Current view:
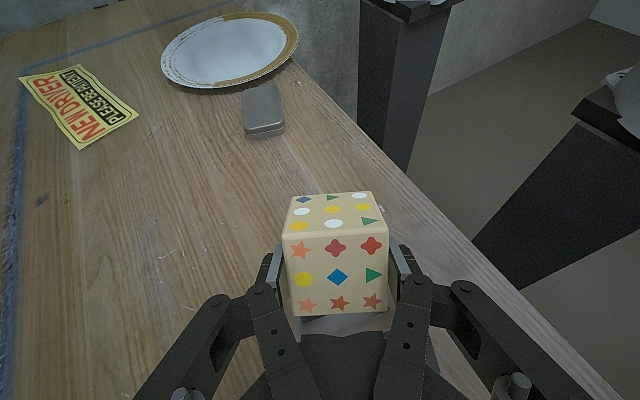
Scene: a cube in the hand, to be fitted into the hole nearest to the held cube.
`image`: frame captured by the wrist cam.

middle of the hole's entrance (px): (337, 307)
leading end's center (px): (337, 284)
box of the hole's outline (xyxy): [296, 281, 391, 344]
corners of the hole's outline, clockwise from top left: (296, 305), (365, 281), (391, 309), (298, 344)
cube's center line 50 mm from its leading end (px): (333, 220)
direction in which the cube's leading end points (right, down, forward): [0.08, 0.92, 0.38]
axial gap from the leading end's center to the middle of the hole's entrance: 1.61 cm
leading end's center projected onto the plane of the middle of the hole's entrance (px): (344, 305)

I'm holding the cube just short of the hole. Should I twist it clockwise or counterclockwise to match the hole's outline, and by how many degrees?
Counterclockwise, 10.9 degrees.

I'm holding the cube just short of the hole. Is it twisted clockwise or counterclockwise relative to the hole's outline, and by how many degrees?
Clockwise, 10.9 degrees.

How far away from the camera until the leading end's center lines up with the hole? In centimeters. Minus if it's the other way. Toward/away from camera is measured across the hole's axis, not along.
0.13

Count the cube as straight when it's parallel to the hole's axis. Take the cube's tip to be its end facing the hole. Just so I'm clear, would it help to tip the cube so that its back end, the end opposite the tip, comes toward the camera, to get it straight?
No

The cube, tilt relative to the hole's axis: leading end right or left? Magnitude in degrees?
left, 10.3°

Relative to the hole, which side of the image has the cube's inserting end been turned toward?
Left

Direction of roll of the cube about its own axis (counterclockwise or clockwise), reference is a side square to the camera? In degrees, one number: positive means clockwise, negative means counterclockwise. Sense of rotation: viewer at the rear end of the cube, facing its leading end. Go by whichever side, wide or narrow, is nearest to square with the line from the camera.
-0.3
